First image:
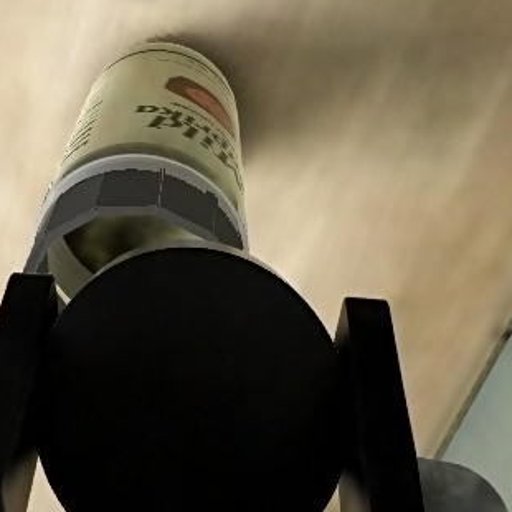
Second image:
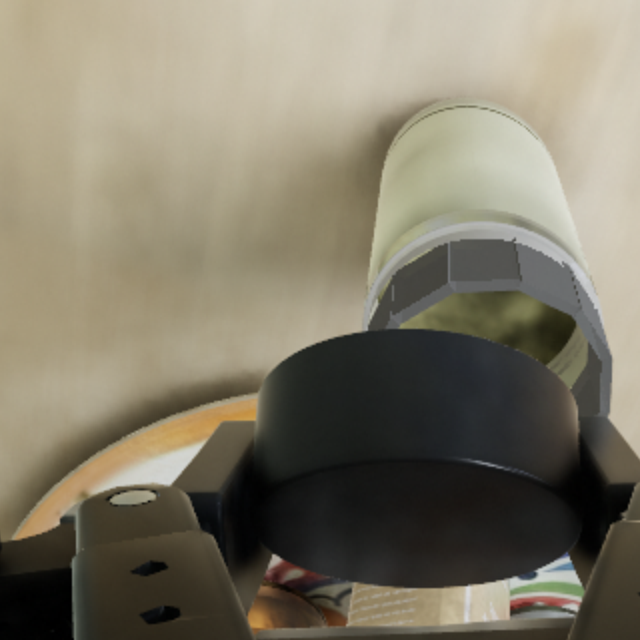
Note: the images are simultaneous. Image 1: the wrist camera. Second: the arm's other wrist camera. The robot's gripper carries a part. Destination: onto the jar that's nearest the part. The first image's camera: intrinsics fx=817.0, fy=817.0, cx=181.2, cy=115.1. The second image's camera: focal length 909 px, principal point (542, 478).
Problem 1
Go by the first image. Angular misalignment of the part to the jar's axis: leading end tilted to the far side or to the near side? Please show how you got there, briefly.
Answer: If it were straight, the part would be seen about 38° from end-on
It's seen about 12° from end-on
Its rear end leans 38 - 12 = 26° to the near side, so its leading end points to the far side
Answer: Far side
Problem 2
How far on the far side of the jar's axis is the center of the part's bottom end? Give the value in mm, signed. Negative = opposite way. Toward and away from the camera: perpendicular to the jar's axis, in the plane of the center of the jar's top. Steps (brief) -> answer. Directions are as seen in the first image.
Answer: The first image: leading end at (190, 382), jar at (132, 307)
The second image: leading end at (421, 419), jar at (490, 393)
Let g be the gap along the axis, d the offset away from the first image's camera, and s the offset to the right in the first image
s ≈ 12.0 mm
In the first image it looks 11.0 mm out along the axis: 0.56 g + 0.83 d - 0.06 s = 11.0
In the second image it looks 3.0 mm out along the axis: 0.53 g - 0.84 d - 0.14 s = 3.0
Solving: g = 15.1 mm, d = 3.9 mm
Answer: 3.9
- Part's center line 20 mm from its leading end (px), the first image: (191, 409)
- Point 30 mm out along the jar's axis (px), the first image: (114, 415)
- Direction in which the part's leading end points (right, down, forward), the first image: [0.00, 0.11, 0.99]
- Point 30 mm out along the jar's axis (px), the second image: (501, 500)
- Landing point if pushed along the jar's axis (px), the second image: (422, 370)
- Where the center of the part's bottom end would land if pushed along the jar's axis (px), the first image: (192, 330)
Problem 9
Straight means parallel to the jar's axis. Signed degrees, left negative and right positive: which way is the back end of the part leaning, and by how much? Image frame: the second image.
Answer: -2°
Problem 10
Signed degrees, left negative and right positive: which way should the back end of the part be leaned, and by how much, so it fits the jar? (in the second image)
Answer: +2°
